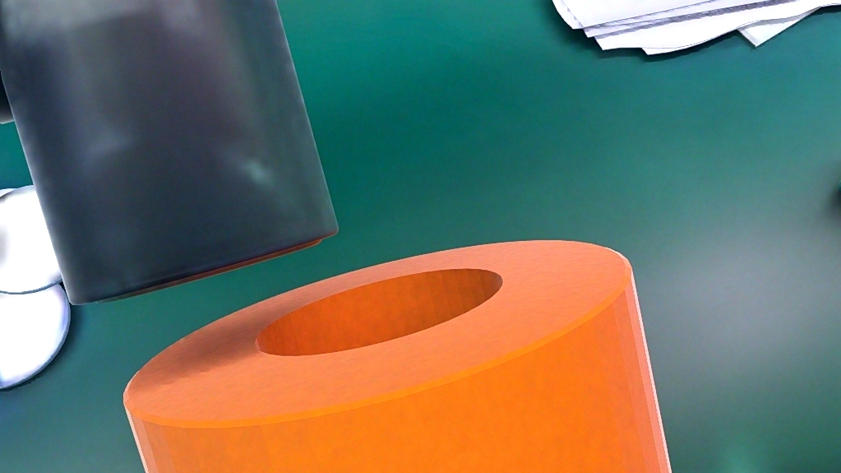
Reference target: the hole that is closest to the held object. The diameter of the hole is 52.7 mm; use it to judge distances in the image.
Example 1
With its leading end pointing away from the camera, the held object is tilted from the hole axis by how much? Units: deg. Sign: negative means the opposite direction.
-5.0

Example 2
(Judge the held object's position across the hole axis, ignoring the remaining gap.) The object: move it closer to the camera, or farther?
Farther

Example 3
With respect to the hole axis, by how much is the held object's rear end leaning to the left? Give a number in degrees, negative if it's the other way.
+0.4

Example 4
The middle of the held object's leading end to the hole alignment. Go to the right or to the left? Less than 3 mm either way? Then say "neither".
right

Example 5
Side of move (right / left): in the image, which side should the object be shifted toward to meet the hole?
Right
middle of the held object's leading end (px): (214, 271)
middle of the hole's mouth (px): (379, 306)
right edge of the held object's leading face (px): (340, 236)
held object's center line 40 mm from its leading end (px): (152, 55)
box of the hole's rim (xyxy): [254, 268, 502, 356]
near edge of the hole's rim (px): (404, 336)
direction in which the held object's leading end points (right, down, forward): [0.26, 0.96, 0.06]

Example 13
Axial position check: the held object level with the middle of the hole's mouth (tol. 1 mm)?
no
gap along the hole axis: 17.4 mm
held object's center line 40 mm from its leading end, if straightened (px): (150, 50)
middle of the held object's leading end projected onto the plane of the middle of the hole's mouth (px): (240, 360)
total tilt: 5.0 deg
